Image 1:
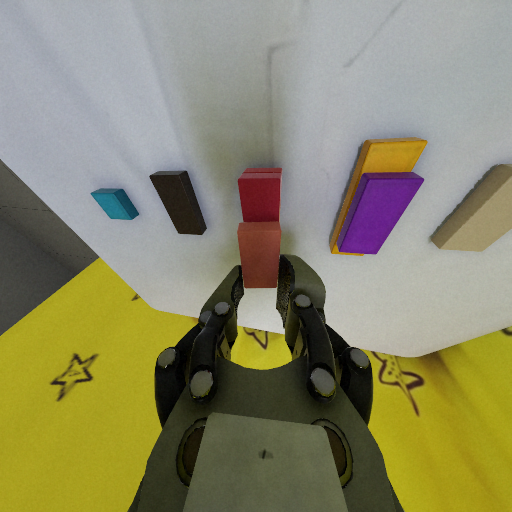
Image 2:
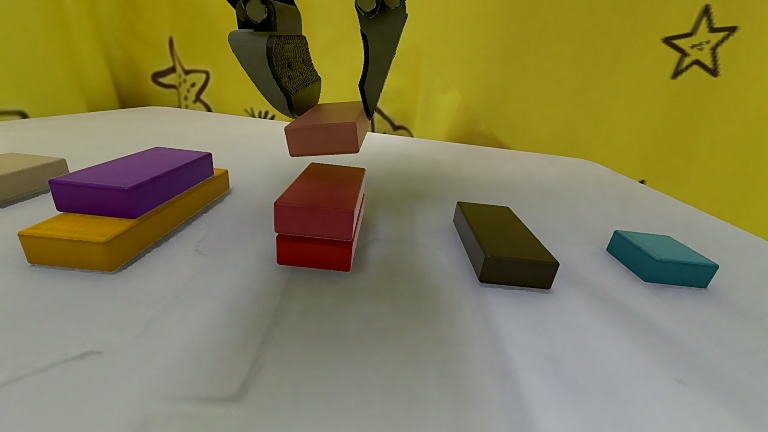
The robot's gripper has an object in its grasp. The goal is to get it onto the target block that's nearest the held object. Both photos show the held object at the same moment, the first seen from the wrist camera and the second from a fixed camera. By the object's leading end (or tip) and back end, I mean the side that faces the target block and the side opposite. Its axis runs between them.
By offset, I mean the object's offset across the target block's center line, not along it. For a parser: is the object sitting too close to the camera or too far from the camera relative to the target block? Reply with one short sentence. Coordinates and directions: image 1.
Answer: It is too far from the camera.

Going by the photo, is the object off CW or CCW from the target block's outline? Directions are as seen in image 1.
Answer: It's off 1.6° CW.

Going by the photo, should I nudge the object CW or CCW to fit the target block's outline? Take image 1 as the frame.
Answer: Nudge it 1.6° CCW.

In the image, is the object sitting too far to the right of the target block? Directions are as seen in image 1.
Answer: Yes

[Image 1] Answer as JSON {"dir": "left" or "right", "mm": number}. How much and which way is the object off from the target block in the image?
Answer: {"dir": "right", "mm": 6.9}

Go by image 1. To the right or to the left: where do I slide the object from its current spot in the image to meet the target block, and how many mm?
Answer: To the left, 6.9 mm

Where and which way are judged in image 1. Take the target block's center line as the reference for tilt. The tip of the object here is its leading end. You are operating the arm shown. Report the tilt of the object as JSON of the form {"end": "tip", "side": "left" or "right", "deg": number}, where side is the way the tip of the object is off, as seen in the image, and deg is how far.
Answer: {"end": "tip", "side": "left", "deg": 8.9}

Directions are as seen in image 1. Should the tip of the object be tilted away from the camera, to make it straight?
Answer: No

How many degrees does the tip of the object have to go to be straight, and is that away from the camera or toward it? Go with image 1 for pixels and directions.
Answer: 6.6°, toward the camera

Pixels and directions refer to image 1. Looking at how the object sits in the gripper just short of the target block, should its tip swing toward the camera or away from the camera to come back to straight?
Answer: Its tip should swing 6.6° toward the camera.
